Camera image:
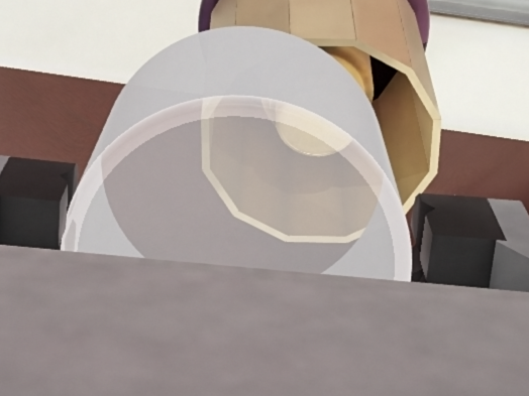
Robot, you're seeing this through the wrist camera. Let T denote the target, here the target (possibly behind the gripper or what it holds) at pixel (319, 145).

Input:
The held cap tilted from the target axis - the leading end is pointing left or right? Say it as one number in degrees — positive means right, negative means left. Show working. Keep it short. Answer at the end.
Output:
Leading end at (242, 163)
30 mm back along its center line: (240, 227)
If it were straight, that would be at (238, 269)
The difference has a component of 3.5 px right
At about 6.68 px/mm, that's 3.5 / 6.68 = 0.5 mm
Its tail end leans asin(0.5 / 30) = 1° that way, so its leading end points left
Final answer: -1

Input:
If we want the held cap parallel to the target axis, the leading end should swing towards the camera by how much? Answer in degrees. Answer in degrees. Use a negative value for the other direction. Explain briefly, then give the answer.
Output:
If it were straight, the held cap would be seen about 32° from end-on
It's seen about 18° from end-on
Its tail end leans 32 - 18 = 14° closer to the camera, so its leading end points farther from the camera
Final answer: 14
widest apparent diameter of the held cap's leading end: 283 px
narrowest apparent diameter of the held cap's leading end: 268 px
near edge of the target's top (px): (319, 35)
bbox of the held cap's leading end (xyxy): [101, 25, 384, 295]
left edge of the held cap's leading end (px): (101, 165)
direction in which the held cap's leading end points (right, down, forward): [0.04, -0.21, 0.98]
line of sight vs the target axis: 31°
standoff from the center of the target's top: 6.7 mm
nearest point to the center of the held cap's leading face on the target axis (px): (320, 165)
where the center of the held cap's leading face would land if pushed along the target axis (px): (242, 143)
